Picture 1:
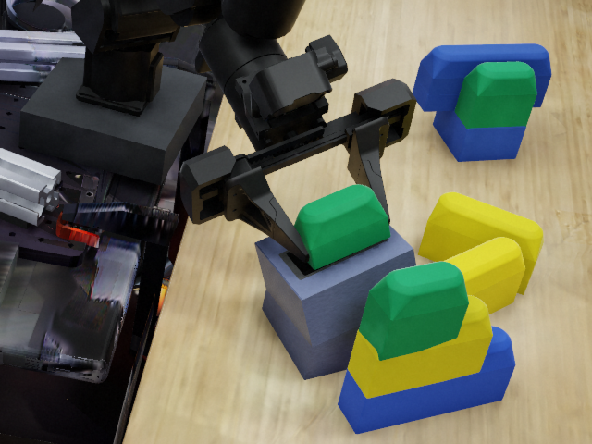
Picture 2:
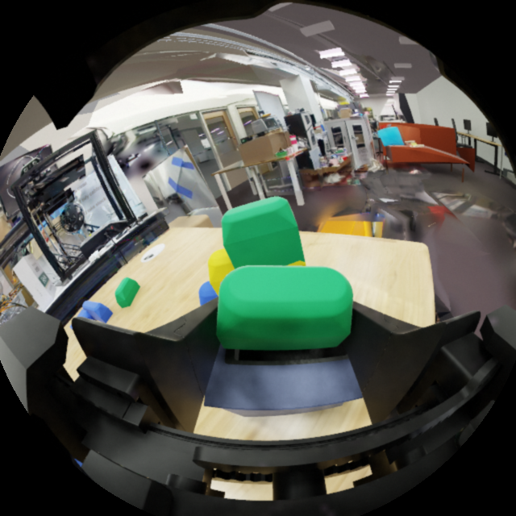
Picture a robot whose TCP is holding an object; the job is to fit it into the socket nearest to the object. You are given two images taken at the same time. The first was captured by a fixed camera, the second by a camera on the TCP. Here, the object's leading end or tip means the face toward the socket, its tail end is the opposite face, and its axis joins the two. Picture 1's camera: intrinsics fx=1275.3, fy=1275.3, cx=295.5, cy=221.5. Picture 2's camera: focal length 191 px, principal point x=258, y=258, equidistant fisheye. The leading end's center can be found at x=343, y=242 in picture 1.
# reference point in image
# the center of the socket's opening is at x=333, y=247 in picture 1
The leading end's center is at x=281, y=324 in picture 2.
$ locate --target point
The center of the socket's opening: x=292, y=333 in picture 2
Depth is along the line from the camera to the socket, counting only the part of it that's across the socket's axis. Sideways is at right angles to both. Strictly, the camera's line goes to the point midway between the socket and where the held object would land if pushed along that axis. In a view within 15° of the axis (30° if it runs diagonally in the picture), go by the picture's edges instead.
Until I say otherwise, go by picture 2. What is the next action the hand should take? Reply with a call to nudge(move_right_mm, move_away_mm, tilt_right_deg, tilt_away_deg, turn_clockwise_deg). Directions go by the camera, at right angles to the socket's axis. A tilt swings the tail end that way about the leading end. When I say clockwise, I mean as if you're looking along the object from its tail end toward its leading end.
nudge(7.9, -2.2, 0, 1, -1)
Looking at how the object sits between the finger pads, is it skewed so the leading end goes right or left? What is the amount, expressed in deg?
0 deg
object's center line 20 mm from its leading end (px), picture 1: x=339, y=221
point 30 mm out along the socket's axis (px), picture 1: x=327, y=215
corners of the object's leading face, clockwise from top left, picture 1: x=296, y=249, x=371, y=216, x=391, y=236, x=314, y=270
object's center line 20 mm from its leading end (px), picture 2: x=284, y=307
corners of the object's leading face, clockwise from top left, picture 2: x=228, y=299, x=329, y=300, x=337, y=346, x=222, y=348
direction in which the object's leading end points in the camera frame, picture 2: [0.01, 0.70, 0.72]
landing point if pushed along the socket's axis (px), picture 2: x=280, y=326
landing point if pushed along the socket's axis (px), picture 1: x=344, y=246
